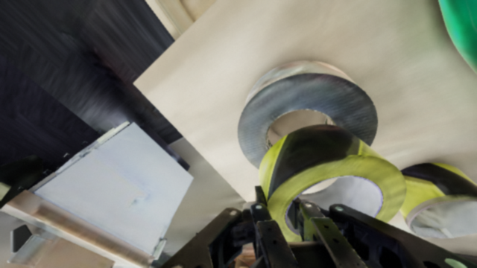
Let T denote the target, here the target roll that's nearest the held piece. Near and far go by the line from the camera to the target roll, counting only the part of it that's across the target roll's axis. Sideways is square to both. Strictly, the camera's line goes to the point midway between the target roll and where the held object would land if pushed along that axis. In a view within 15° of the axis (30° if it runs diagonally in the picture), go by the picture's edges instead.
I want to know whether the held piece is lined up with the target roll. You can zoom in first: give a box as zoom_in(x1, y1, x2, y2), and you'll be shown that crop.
zoom_in(220, 10, 460, 250)
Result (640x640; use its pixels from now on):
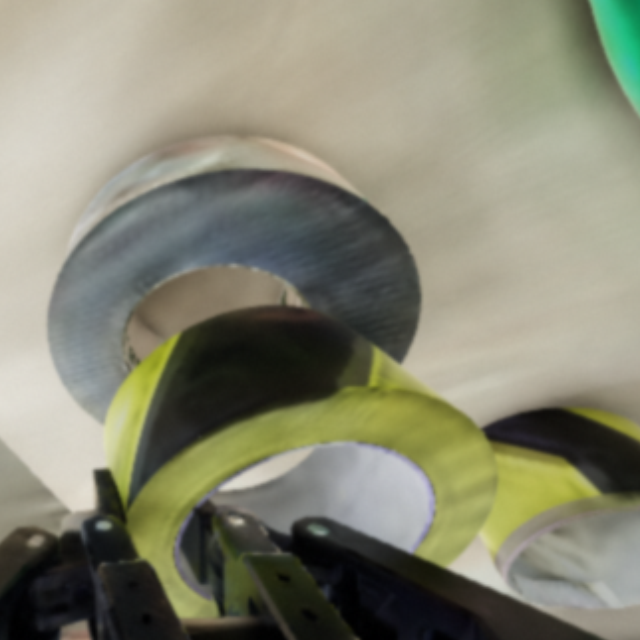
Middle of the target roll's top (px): (211, 346)
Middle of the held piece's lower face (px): (239, 427)
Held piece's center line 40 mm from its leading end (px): (287, 509)
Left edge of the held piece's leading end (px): (108, 461)
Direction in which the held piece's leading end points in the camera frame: [-0.01, -0.48, 0.88]
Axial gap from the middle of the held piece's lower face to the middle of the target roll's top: 15.2 mm
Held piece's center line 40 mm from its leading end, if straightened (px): (258, 517)
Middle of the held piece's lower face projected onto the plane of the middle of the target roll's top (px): (234, 401)
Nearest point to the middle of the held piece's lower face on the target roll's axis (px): (215, 371)
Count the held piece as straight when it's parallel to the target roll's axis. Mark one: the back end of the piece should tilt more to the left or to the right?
left
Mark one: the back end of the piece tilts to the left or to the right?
right
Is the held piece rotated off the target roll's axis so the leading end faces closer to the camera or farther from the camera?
Farther
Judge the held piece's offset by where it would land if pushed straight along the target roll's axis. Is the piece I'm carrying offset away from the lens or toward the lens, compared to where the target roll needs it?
It's offset away from the lens.
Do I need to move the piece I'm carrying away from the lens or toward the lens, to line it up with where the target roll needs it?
I need to move it toward the lens.
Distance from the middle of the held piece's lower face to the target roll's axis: 32.7 mm
